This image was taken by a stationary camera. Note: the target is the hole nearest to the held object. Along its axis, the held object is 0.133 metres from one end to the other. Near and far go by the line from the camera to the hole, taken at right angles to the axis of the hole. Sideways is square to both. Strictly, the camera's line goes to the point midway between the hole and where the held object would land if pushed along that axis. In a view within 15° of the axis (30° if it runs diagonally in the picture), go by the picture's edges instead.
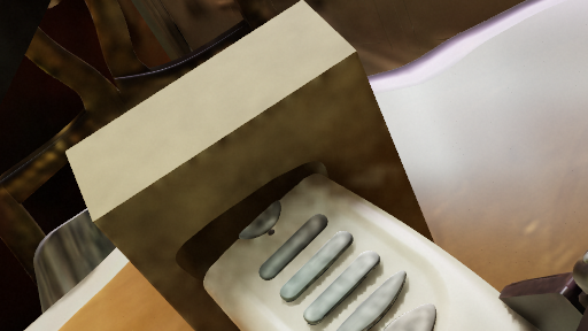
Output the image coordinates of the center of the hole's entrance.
(258, 224)
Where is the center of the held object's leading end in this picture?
(268, 238)
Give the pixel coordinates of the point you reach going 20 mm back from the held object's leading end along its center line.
(309, 271)
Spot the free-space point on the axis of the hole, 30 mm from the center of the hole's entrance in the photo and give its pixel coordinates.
(301, 291)
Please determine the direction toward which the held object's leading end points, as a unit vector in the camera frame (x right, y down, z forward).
[-0.60, -0.40, 0.69]
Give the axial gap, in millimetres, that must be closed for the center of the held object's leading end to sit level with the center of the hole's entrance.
6 mm
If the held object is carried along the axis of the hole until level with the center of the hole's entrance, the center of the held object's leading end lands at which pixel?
(259, 224)
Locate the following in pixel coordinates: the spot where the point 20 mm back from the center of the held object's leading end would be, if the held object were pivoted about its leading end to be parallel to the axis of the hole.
(297, 282)
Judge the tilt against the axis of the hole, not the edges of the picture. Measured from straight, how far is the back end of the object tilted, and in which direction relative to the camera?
2°, toward the camera
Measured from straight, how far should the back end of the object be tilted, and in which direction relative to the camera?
2°, away from the camera
